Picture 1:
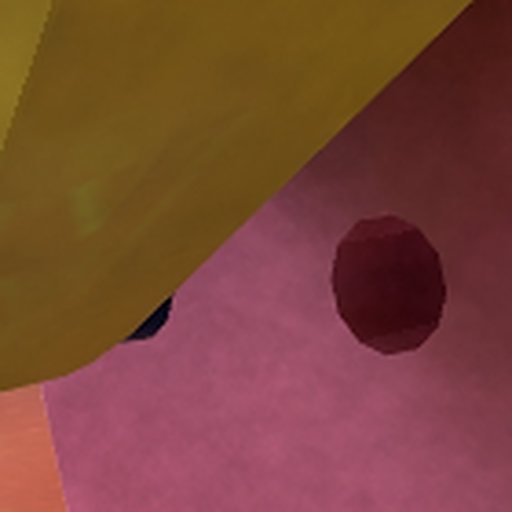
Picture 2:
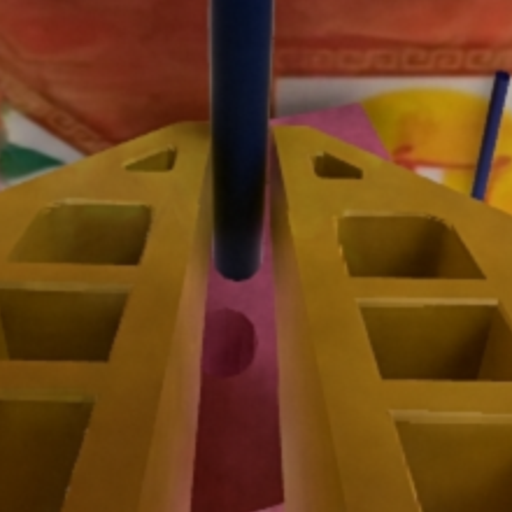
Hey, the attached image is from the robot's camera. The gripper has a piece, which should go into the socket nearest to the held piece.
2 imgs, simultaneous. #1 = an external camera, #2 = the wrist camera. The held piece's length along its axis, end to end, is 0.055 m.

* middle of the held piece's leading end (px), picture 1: (139,287)
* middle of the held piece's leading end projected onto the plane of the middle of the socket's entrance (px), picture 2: (236,361)
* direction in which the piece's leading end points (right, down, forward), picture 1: [0.68, -0.08, 0.73]
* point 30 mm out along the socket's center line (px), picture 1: (98,347)
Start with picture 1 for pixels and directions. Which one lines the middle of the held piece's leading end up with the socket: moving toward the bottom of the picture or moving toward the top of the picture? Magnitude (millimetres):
3.2 mm down
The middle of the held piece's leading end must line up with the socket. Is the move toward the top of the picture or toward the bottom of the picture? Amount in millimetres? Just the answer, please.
3.2 mm down
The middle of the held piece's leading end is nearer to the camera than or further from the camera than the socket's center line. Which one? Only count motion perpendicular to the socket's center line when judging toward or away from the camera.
further
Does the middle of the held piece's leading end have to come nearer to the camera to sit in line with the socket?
yes
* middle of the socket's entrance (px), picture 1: (387,285)
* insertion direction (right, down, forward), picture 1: [0.68, -0.15, 0.72]
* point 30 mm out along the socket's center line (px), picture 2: (224,211)
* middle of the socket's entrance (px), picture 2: (224,341)
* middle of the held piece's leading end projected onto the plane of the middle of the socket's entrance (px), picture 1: (366,245)
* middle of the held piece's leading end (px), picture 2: (237,258)
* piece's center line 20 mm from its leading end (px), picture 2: (239,163)
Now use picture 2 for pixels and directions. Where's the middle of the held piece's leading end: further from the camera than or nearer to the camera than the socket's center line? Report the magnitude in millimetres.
2.8 mm nearer
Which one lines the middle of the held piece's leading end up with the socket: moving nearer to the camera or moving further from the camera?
further
